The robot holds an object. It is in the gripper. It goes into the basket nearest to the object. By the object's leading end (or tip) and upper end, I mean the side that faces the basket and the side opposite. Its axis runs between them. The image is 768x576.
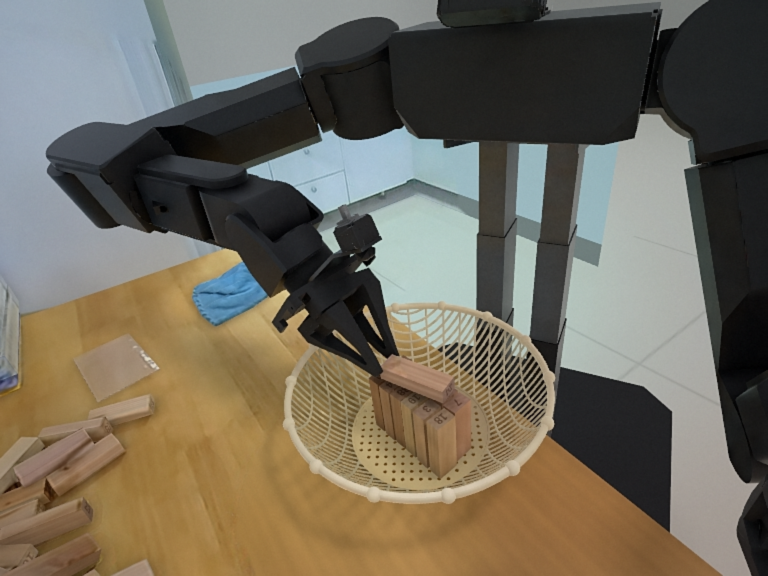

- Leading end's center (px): (417, 383)
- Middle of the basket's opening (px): (415, 377)
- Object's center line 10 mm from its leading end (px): (416, 374)
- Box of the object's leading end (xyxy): [380, 364, 455, 403]
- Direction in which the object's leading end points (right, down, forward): [0.12, 0.84, 0.53]
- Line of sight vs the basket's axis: 46.2°
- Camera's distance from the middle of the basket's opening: 44.1 cm
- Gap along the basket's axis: 3.0 mm
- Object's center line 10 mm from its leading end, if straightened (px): (416, 375)
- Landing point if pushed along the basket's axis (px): (417, 385)
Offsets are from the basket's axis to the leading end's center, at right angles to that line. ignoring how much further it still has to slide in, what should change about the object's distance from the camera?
make it farther
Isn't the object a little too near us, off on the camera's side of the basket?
Yes
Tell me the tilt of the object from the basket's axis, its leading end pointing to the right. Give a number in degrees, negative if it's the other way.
1.0
